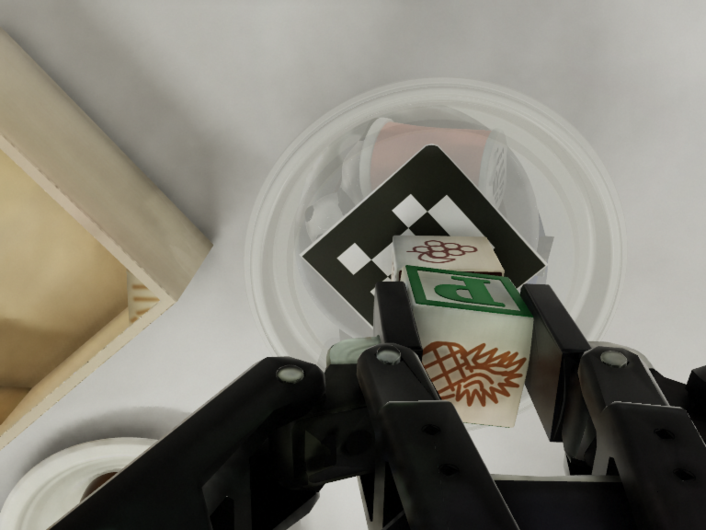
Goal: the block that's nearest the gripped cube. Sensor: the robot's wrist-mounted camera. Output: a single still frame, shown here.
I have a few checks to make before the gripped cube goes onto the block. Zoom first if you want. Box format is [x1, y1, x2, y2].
[310, 250, 540, 480]
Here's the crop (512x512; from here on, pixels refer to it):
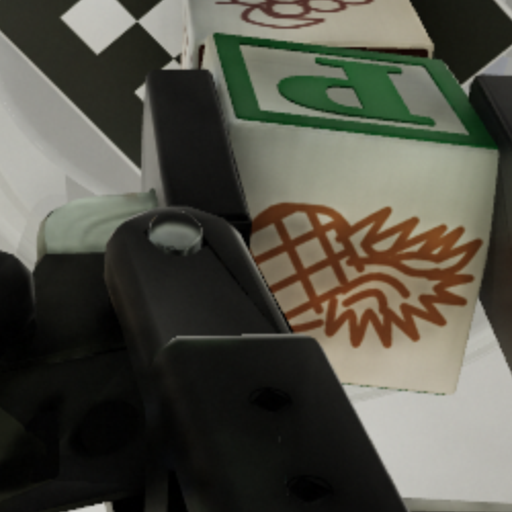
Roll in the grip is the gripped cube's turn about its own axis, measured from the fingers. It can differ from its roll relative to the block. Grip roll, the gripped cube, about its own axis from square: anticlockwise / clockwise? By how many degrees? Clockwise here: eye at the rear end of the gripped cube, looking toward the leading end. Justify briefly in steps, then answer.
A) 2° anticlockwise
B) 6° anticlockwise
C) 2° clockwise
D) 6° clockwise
Across its leading end, its midline runs from [188, 142] to [422, 169]
Square in the fingers, that would run from [187, 153] to [424, 157]
So it's rolled about 6° clockwise
Answer: D
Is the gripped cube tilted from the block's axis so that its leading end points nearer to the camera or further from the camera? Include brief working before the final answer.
If it were straight, the gripped cube would be seen about 26° from end-on
It's seen about 24° from end-on
Its rear end leans 26 - 24 = 2° nearer to the camera, so its leading end points further from the camera
Answer: further
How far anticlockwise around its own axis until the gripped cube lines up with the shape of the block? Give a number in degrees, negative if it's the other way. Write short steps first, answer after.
Across its leading end, its midline runs from [188, 142] to [422, 169]
Matched to the block, that would run from [187, 155] to [424, 156]
So it's rolled about 7° clockwise
Answer: 7
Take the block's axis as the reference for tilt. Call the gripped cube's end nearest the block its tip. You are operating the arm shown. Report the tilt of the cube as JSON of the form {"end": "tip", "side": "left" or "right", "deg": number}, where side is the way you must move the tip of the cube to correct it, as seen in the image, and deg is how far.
{"end": "tip", "side": "right", "deg": 2}
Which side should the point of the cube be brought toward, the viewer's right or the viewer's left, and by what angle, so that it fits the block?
The viewer's right, 2°
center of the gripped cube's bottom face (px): [306, 155]
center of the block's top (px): [306, 151]
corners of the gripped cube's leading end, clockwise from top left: [206, 29], [446, 58], [400, 275], [171, 249]
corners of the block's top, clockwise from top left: [192, 39], [436, 43], [415, 258], [184, 253]
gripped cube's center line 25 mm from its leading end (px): [339, 244]
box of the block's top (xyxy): [184, 39, 436, 258]
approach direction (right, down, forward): [0.02, -0.36, 0.93]
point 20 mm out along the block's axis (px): [327, 227]
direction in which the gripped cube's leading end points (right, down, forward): [-0.01, -0.31, 0.95]
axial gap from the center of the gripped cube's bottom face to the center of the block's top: 2.3 mm
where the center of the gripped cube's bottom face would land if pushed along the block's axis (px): [304, 147]
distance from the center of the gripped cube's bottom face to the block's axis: 0.6 mm
